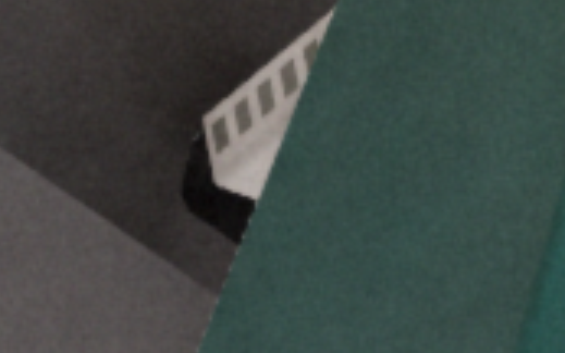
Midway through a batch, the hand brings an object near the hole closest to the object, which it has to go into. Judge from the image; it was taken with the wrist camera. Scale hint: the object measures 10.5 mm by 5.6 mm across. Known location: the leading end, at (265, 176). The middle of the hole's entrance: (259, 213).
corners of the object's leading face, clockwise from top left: (192, 113), (320, 163), (336, 238), (206, 190)
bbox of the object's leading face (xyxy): [192, 113, 336, 238]
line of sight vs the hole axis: 51.1 degrees
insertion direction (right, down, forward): [-0.65, 0.48, 0.59]
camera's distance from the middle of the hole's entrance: 14.0 cm
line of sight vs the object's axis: 56.4 degrees
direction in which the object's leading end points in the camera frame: [-0.65, 0.55, 0.52]
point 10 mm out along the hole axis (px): (371, 137)
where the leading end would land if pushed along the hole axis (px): (249, 188)
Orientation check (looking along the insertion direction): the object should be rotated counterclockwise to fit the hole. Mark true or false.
False
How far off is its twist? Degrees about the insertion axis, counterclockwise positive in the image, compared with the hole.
+19.1
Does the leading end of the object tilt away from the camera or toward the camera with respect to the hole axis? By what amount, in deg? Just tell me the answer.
toward, 4.6 degrees
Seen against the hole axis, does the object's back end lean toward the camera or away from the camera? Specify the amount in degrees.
away, 4.6 degrees
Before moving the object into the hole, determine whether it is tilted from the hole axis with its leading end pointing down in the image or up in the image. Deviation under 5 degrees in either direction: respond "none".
none
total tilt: 5.6 degrees
